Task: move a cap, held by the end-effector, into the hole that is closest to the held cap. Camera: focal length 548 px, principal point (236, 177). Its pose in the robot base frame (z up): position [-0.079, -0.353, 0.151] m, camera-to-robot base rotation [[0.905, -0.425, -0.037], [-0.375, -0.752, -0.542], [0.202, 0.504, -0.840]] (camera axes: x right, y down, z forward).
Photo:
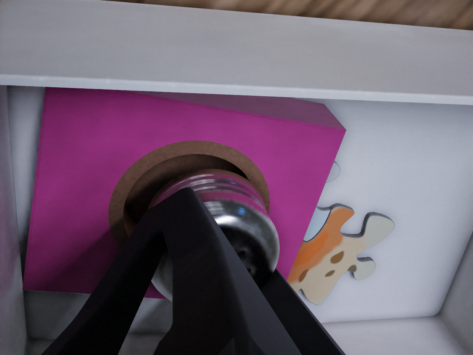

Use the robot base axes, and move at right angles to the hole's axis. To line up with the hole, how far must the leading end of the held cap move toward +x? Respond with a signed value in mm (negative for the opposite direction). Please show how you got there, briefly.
Move to the right ≈ -3.5 mm, along [0.98, -0.22, 0.00]
Move away from the viewer ≈ -2.5 mm, along [-0.22, -0.98, 0.00]
x: -3.5 × 0.98 + -2.5 × -0.22 = -2.9 mm
Answer: -2.9
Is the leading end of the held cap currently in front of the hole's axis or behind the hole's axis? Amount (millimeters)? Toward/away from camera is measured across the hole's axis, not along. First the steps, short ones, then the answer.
Leading end at (206, 220), hole at (191, 213)
Gap along the axis ≈ 1.5 mm
Pushed straight in, it lands at (205, 217)
Its miss has a component of 7.3 px away from the viewer
Scale that way ≈ 2.93 px/mm
Offset = 7.3 / 2.93 = 2.5 mm
Answer: behind, 2.5 mm
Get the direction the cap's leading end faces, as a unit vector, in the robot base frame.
[0.04, 0.01, -1.00]
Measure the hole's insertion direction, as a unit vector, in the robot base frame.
[0.00, 0.00, -1.00]
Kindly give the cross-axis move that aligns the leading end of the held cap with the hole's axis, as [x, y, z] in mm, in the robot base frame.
[-2.9, 3.2, 0.0]
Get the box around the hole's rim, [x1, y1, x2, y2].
[123, 154, 256, 265]
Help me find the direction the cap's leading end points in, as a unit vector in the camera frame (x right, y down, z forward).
[-0.17, -0.52, 0.83]
